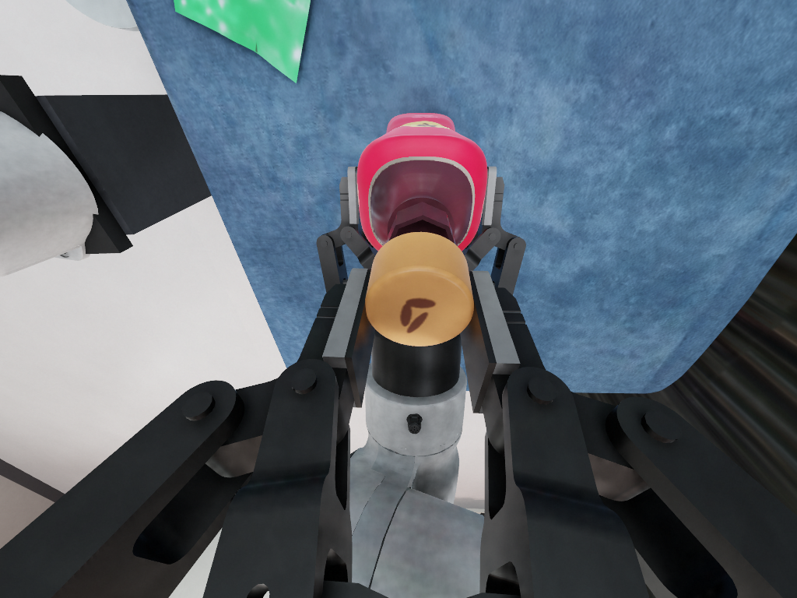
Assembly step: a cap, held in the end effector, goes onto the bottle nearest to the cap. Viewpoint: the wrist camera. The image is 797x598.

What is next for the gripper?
Swing the cap's back end 5.7° closer to the camera, pivoting on its leading end. Move the cap 2.1 mm closer to the camera. Then slide it straight on.
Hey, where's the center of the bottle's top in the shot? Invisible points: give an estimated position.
(421, 250)
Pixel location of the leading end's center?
(419, 274)
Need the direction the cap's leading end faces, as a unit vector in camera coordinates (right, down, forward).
[0.07, -0.67, 0.74]
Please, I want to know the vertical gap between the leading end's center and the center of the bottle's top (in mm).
12.7
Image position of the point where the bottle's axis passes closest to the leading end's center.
(421, 268)
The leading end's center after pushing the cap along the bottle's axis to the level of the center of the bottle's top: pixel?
(419, 255)
